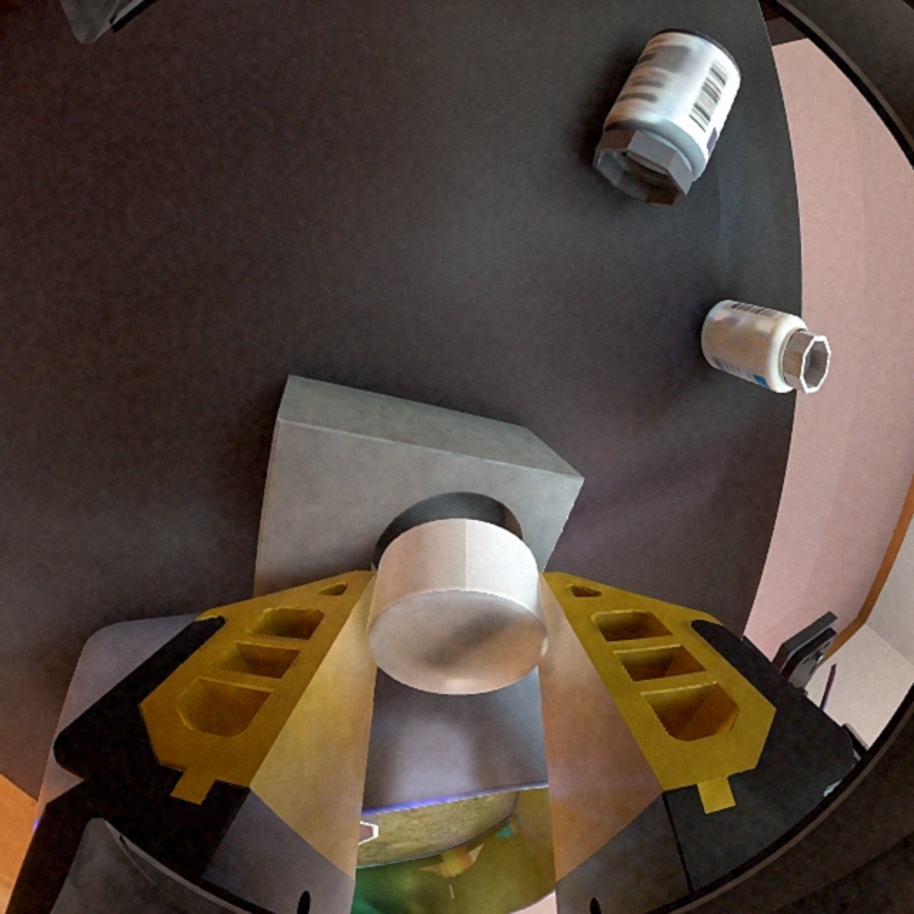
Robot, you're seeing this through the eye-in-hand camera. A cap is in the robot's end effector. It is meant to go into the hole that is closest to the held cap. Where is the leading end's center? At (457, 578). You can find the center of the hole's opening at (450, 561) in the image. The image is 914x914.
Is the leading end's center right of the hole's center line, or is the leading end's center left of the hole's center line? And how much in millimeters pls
0 mm
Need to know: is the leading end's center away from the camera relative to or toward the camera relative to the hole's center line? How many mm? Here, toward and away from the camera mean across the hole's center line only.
toward, 1 mm
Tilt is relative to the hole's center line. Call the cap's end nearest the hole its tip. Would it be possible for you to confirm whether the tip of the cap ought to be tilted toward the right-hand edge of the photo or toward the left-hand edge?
It ought to be tilted toward the left-hand edge.
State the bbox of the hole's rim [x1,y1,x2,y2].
[372, 492, 522, 619]
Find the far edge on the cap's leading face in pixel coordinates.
(479, 625)
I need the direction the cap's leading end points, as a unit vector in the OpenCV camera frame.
[0.01, -0.51, 0.86]
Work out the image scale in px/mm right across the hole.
4.3
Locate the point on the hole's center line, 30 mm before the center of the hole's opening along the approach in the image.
(493, 655)
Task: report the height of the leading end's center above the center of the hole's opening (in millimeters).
7 mm
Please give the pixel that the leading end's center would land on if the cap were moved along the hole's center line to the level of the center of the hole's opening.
(449, 559)
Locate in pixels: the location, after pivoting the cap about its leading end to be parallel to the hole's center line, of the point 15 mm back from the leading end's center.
(479, 625)
